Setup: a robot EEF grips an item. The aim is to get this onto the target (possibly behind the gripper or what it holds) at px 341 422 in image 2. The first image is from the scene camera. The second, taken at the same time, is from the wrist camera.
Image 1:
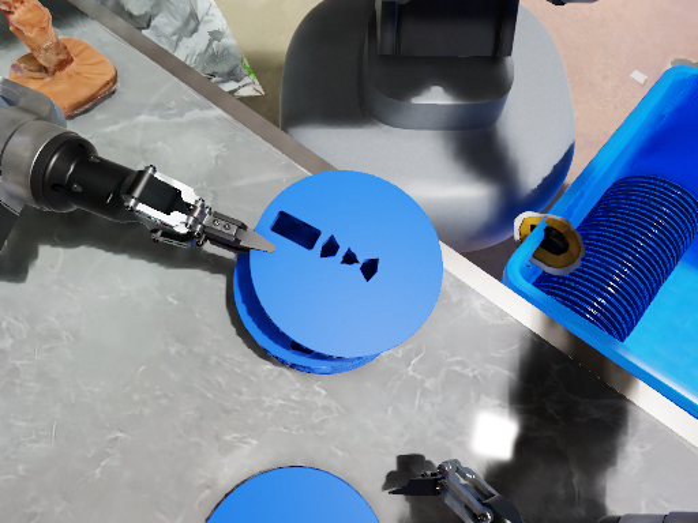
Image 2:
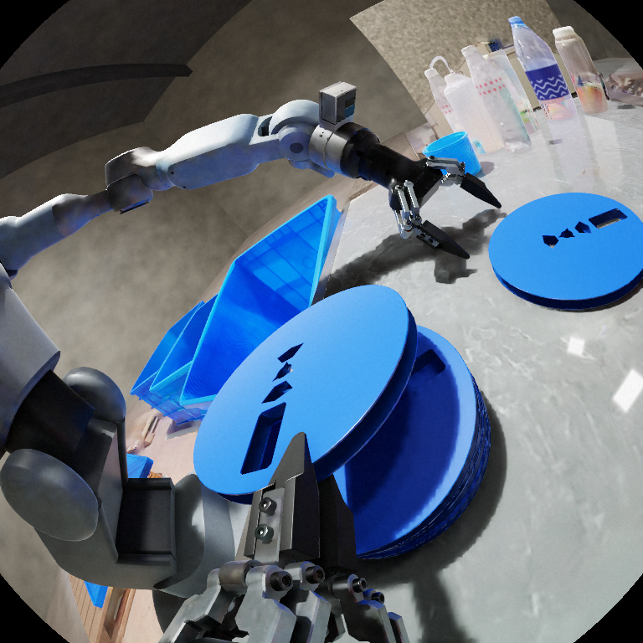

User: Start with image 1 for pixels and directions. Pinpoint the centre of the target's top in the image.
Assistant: (322, 276)
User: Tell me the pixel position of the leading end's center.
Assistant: (347, 261)
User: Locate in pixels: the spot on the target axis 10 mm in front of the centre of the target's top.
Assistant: (322, 273)
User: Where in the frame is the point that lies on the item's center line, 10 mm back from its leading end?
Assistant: (349, 258)
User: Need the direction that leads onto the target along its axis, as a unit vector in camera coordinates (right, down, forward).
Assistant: [-0.02, 0.35, 0.94]
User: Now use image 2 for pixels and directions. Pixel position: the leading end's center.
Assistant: (294, 382)
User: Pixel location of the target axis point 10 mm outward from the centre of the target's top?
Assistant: (332, 415)
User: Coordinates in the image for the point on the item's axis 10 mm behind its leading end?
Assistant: (285, 372)
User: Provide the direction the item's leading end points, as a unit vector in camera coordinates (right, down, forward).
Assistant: [0.59, 0.73, 0.34]
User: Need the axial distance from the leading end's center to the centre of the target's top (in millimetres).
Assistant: 33 mm
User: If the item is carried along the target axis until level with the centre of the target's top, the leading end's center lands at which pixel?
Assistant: (323, 406)
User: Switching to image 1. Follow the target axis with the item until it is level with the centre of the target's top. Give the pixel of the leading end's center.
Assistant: (347, 272)
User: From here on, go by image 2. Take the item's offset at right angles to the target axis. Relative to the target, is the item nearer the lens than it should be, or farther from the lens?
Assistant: Farther
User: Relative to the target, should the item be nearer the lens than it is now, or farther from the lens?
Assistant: Nearer
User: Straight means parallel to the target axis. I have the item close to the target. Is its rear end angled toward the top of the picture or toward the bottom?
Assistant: Top
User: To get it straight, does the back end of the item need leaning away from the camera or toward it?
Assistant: Toward the camera
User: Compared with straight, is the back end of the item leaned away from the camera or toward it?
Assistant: Away from the camera
